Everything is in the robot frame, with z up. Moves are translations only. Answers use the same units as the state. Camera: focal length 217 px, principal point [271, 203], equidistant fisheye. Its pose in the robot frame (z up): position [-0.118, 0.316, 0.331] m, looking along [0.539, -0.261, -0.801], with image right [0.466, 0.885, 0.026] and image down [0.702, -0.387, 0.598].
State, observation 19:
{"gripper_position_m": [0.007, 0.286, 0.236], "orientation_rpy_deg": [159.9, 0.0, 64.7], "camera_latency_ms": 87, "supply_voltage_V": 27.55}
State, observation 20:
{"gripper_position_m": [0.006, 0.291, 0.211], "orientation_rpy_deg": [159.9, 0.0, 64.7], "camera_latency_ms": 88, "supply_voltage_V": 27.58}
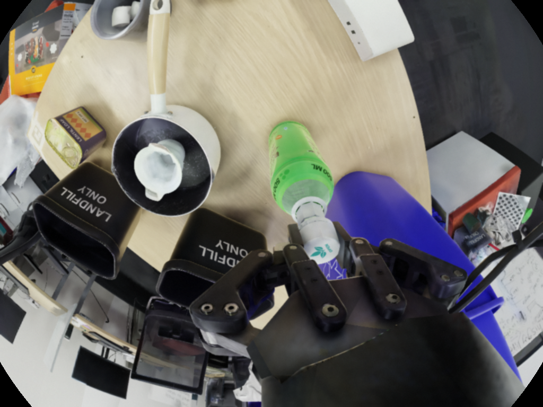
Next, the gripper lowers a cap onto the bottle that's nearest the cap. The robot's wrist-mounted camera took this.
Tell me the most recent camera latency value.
88 ms

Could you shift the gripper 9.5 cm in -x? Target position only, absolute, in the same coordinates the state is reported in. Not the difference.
[-0.089, 0.291, 0.211]

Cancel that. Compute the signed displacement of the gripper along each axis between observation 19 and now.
[-0.001, 0.005, -0.025]

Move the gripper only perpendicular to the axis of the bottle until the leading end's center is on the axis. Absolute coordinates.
[0.012, 0.289, 0.211]
